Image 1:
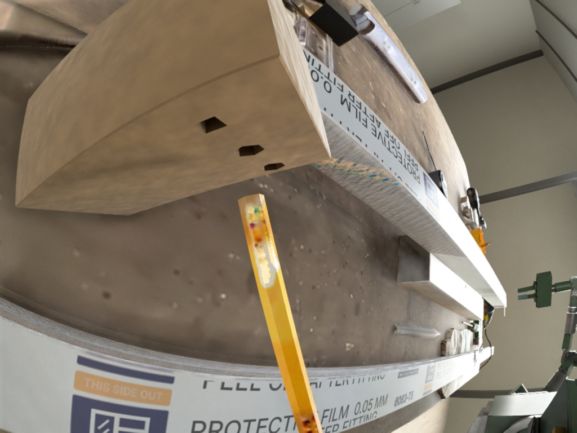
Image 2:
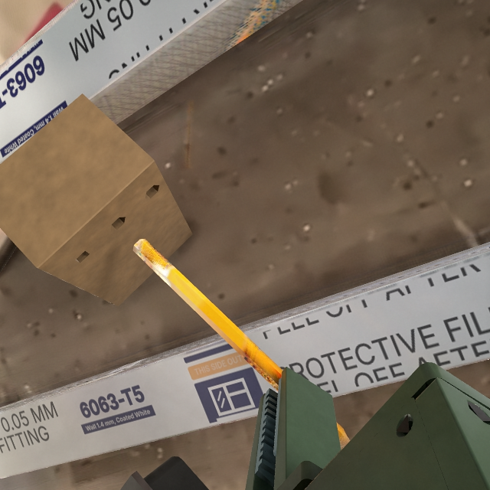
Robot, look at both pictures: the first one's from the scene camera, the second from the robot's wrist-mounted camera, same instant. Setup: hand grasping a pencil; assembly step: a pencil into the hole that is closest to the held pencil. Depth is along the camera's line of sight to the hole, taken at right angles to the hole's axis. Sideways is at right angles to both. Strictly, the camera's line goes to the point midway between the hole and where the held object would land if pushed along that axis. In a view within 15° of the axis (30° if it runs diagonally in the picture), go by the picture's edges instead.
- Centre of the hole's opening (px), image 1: (248, 150)
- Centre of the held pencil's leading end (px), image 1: (250, 197)
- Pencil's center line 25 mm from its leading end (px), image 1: (269, 278)
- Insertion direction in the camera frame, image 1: [-0.18, -0.98, 0.10]
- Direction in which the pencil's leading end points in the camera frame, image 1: [-0.23, -0.97, 0.10]
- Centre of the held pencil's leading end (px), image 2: (138, 244)
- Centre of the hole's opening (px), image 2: (117, 223)
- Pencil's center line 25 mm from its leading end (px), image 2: (173, 278)
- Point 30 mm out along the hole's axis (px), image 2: (159, 264)
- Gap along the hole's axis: 14.8 mm
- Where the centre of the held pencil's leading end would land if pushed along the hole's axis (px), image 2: (119, 224)
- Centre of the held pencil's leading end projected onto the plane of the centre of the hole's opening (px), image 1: (243, 152)
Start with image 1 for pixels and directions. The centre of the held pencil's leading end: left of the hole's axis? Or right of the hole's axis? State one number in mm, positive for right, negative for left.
-1.6
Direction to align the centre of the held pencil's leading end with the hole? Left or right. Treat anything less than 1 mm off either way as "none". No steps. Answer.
Right
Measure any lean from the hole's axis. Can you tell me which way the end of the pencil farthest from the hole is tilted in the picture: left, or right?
Right
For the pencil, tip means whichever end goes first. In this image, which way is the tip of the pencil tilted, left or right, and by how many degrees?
Left, 3 degrees
